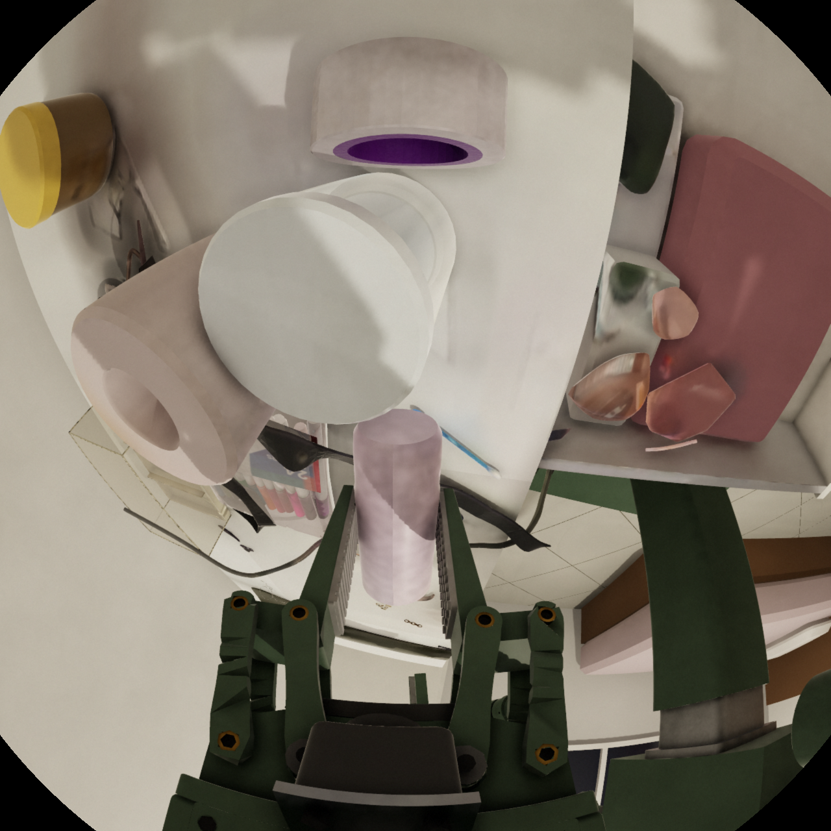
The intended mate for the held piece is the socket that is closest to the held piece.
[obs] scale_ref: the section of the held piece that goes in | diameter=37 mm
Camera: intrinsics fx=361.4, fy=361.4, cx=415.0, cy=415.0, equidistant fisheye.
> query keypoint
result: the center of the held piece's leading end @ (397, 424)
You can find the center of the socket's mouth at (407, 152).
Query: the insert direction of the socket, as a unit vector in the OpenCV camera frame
[0.04, -0.88, -0.48]
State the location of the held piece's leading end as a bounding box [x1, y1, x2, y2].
[355, 407, 440, 445]
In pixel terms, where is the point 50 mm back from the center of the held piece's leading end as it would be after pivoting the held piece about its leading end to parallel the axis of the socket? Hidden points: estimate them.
(397, 514)
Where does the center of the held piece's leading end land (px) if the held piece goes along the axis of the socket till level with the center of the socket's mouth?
(405, 155)
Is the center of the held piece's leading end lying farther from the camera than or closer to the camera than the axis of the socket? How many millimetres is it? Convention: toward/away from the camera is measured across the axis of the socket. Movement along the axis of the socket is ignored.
farther, 4.1 mm
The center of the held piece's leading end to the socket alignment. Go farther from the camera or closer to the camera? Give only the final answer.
closer
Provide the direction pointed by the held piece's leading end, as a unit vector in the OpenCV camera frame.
[0.04, -0.91, -0.42]
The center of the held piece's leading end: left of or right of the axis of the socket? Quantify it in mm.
left, 0.8 mm
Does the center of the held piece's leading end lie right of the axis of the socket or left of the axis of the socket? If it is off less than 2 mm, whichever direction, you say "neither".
neither
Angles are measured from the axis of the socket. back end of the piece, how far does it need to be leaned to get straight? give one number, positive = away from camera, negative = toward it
+3.7°
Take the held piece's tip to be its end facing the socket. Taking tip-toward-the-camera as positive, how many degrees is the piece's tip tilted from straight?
-3.7 degrees
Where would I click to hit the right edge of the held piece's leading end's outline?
(440, 425)
